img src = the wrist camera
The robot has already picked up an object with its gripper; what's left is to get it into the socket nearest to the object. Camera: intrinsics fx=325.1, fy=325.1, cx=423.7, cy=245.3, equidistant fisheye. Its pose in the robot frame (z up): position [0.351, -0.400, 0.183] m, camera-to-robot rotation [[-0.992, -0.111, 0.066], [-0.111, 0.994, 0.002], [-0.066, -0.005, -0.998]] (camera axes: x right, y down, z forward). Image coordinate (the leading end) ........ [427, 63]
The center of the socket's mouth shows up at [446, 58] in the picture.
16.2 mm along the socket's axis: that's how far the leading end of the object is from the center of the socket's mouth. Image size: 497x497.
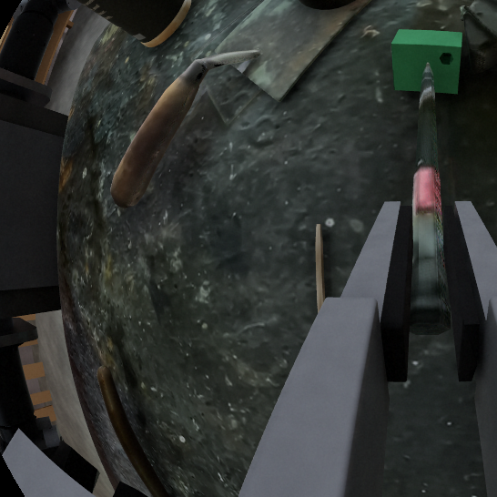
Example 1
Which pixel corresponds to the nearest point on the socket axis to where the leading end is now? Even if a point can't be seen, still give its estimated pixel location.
[444, 71]
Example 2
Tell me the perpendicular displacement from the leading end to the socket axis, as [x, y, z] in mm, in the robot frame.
[-8.5, 2.0, -3.5]
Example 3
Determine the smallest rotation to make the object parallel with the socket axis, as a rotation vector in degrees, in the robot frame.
[0, 3, -5]
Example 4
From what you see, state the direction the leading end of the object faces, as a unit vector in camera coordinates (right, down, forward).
[0.01, -0.85, 0.53]
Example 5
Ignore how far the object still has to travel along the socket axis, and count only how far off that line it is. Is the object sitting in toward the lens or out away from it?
in
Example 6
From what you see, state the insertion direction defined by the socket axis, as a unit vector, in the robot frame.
[0.02, -0.84, -0.54]
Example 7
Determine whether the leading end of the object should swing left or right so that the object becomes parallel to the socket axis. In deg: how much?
Right, 5.8 degrees
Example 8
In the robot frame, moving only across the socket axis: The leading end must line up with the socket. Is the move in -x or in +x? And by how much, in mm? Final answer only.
-x, 8 mm
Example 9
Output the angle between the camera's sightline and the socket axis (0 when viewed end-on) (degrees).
24.5 degrees
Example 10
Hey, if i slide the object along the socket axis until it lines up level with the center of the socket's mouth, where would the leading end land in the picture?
[430, 51]
